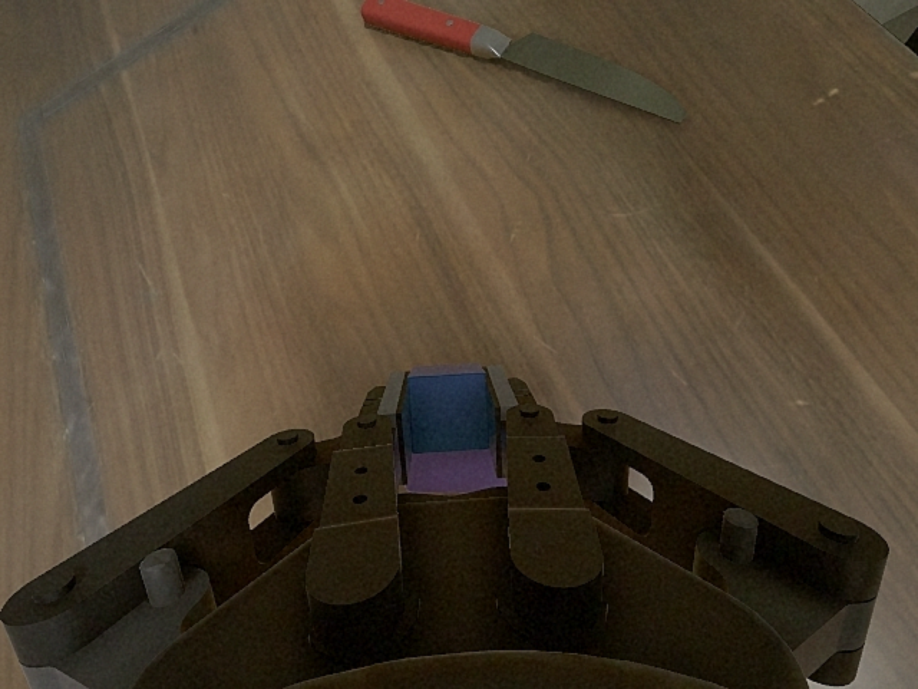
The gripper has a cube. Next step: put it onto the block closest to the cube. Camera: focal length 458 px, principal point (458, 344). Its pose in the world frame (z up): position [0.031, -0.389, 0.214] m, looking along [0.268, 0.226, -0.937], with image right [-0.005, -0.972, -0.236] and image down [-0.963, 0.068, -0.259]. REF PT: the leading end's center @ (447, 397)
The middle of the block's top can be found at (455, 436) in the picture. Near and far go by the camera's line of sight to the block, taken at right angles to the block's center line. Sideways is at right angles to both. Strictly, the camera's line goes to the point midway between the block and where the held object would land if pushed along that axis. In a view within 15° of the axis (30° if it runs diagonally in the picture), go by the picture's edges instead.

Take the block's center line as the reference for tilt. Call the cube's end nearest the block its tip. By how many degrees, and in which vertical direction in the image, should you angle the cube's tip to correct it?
12.5° down
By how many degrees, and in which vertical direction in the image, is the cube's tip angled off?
12.5° up
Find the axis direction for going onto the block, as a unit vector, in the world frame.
[0.00, 0.00, -1.00]
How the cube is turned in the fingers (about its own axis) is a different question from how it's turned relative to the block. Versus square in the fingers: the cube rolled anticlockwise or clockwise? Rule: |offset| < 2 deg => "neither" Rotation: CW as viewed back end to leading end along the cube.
neither
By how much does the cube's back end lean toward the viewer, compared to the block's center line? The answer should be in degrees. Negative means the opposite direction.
22.7
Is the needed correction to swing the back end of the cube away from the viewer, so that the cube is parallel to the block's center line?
yes
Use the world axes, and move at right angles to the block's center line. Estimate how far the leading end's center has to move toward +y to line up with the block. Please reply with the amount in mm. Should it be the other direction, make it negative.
-0.5
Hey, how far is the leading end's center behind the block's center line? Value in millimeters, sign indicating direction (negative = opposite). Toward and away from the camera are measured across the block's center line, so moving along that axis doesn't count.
6.0
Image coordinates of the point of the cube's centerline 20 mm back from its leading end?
(448, 410)
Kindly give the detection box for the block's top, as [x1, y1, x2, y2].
[404, 381, 510, 492]
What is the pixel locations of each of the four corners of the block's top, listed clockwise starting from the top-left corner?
(407, 386), (506, 381), (510, 492), (404, 491)
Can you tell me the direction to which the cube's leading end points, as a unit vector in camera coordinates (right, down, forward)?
[-0.04, -0.09, 1.00]
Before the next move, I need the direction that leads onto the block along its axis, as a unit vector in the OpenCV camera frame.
[0.24, 0.26, 0.94]
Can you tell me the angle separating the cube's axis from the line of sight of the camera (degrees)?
11.8 deg
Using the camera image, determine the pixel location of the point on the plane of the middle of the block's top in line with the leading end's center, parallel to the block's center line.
(454, 401)
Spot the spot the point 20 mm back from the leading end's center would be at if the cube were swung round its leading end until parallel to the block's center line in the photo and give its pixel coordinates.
(432, 388)
